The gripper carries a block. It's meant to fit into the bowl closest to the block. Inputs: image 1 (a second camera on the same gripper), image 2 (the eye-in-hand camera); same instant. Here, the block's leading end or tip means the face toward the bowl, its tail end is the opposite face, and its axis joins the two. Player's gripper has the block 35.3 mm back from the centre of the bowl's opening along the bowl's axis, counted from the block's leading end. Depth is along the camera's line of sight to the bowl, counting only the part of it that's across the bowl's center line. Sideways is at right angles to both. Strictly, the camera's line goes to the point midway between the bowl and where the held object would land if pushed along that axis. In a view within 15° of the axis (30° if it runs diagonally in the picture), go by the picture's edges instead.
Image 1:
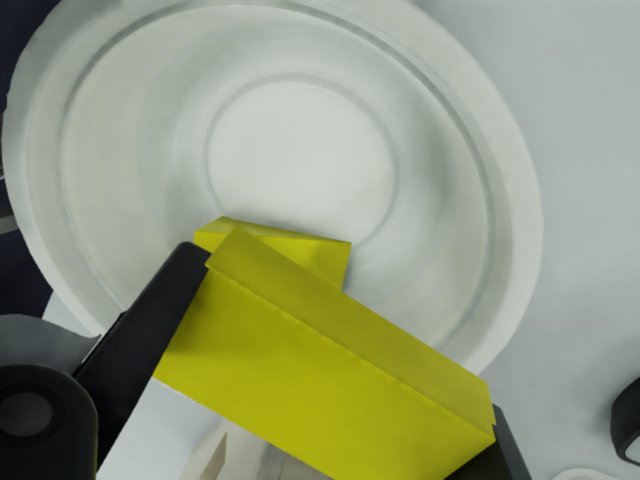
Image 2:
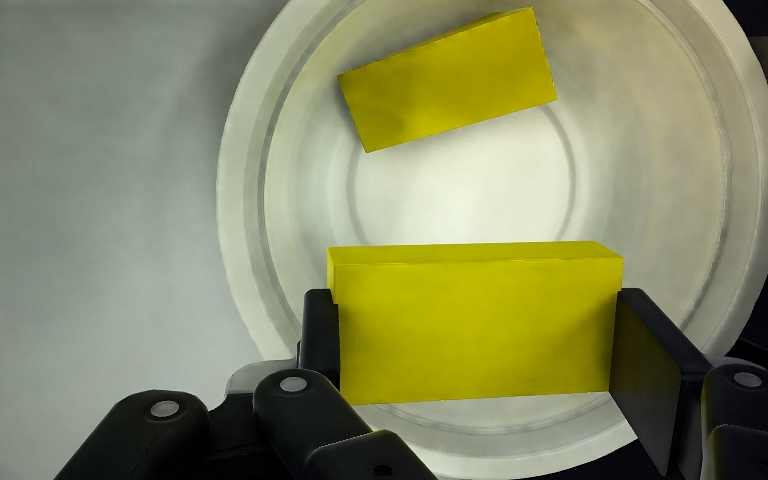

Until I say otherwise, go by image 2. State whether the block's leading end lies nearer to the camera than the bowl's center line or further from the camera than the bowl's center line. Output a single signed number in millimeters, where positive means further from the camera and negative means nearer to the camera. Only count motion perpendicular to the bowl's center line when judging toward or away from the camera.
-8.4

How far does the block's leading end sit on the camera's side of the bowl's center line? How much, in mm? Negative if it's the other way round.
8.4
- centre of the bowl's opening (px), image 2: (512, 204)
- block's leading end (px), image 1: (326, 351)
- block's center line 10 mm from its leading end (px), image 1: (318, 386)
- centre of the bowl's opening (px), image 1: (252, 260)
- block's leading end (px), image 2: (462, 308)
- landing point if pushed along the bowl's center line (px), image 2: (431, 277)

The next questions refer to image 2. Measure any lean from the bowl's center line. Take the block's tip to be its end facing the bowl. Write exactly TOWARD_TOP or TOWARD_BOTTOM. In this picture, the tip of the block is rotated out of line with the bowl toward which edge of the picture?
TOWARD_TOP
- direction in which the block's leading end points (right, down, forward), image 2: [-0.15, -0.23, 0.96]
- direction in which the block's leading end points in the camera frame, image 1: [0.17, -0.46, 0.87]

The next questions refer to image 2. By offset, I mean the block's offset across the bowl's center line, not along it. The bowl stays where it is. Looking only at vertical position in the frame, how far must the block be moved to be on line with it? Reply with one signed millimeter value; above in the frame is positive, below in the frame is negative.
+27.7 mm

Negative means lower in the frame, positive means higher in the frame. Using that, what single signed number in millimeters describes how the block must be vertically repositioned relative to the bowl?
+27.7 mm

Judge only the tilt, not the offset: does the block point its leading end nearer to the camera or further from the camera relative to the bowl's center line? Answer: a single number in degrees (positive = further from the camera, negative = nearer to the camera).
-4

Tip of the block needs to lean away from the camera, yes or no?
Yes
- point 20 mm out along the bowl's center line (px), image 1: (227, 305)
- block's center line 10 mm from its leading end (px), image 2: (474, 323)
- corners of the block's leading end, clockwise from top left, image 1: (234, 223), (488, 381), (399, 453), (176, 323)
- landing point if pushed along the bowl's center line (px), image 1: (350, 256)
